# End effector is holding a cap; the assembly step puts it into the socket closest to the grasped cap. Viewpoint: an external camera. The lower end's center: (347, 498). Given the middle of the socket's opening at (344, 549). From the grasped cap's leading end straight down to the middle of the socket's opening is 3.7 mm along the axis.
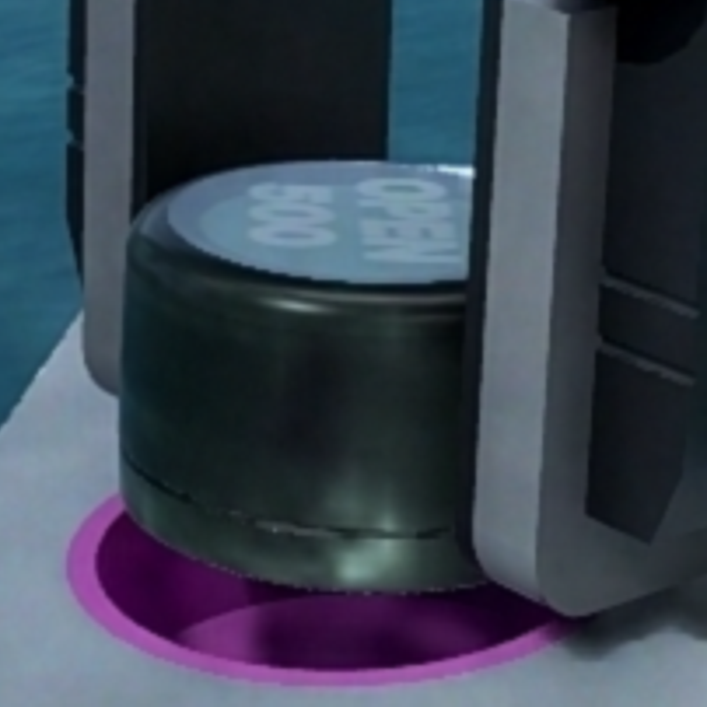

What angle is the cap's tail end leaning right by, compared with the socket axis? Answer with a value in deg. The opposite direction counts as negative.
5.3
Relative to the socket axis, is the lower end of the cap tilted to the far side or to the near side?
near side
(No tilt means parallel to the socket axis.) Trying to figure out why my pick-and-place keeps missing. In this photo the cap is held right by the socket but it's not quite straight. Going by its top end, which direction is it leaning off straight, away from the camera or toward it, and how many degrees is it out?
Away from the camera, 2.3°
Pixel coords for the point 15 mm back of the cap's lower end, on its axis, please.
(354, 278)
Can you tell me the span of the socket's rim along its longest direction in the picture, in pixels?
504 px
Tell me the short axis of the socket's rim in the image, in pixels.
225 px
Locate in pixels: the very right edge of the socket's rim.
(599, 541)
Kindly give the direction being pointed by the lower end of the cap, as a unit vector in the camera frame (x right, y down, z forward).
[0.00, 0.98, 0.21]
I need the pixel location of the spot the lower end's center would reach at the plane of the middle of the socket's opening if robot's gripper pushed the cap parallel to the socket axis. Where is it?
(350, 550)
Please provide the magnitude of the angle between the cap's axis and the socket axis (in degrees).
5.8 degrees
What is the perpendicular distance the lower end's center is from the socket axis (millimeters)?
0.4 mm
